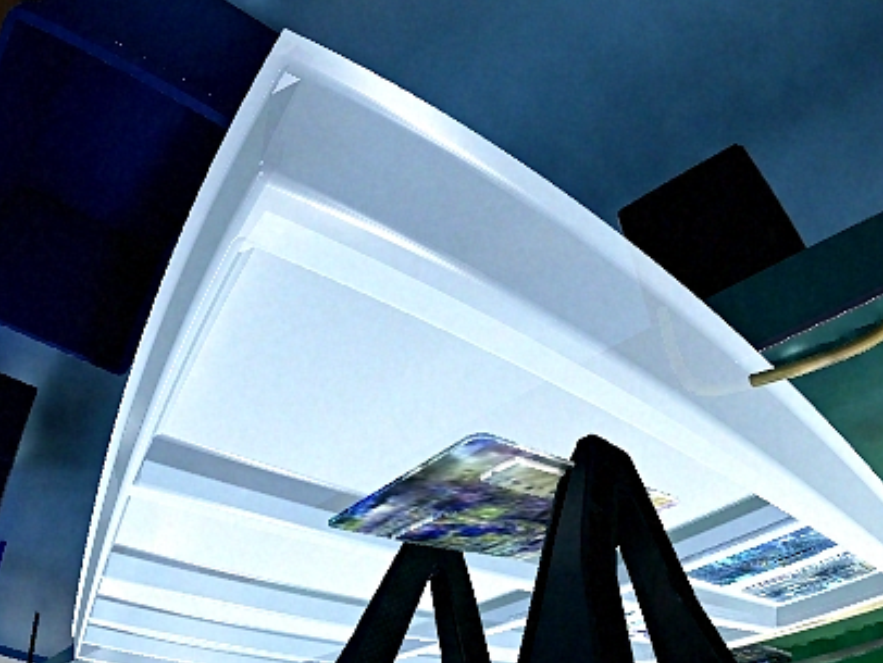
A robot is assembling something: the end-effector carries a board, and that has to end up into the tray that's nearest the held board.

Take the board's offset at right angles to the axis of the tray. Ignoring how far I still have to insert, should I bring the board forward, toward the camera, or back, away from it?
I should bring it back.

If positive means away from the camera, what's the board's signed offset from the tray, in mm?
-7.8 mm

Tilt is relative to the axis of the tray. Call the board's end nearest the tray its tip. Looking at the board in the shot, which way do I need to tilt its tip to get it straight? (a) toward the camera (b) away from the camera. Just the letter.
b

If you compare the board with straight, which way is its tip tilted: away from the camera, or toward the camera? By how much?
Toward the camera, 5.0 degrees

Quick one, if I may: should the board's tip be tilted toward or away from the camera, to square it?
Away
